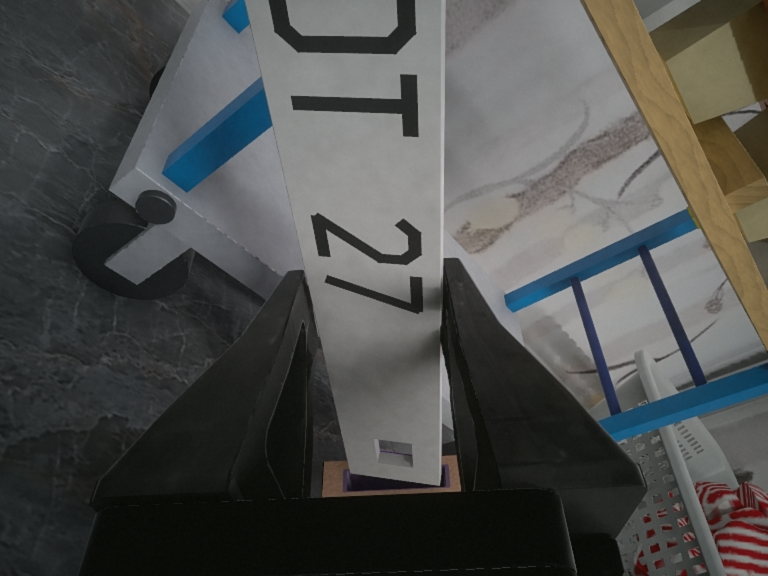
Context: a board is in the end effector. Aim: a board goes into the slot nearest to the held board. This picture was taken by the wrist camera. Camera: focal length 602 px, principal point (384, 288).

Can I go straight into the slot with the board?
No. Roll the board 11 degrees anticlockwise, as seen from its rear end. Then slide it straight in.

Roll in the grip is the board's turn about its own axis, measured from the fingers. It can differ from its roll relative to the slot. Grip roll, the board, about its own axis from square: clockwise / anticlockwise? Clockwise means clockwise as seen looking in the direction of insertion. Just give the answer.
clockwise

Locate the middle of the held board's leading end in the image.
(395, 473)

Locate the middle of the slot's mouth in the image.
(396, 478)

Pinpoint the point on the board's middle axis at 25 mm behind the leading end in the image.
(391, 439)

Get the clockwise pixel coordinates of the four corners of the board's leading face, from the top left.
(352, 461), (441, 473), (439, 486), (349, 473)

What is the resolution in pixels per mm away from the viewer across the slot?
2.5

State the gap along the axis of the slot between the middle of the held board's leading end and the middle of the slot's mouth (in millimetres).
4 mm

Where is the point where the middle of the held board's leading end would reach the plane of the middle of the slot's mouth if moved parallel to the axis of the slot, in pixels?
(396, 478)

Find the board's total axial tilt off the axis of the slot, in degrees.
1 degree
